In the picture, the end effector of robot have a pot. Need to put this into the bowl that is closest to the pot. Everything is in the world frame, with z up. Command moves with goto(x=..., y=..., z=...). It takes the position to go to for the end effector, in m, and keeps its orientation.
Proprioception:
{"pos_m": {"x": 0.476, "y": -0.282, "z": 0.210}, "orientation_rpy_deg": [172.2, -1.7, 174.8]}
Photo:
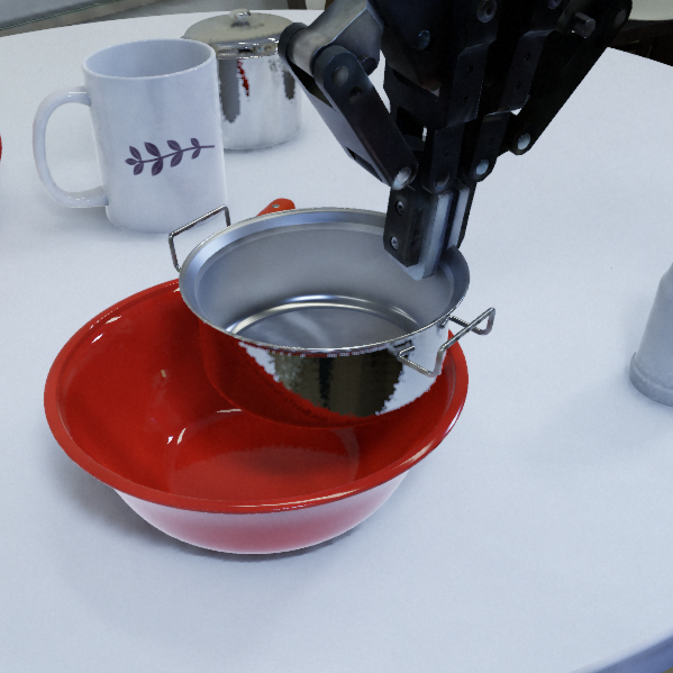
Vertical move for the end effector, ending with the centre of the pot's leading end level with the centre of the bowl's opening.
goto(x=0.476, y=-0.282, z=0.204)
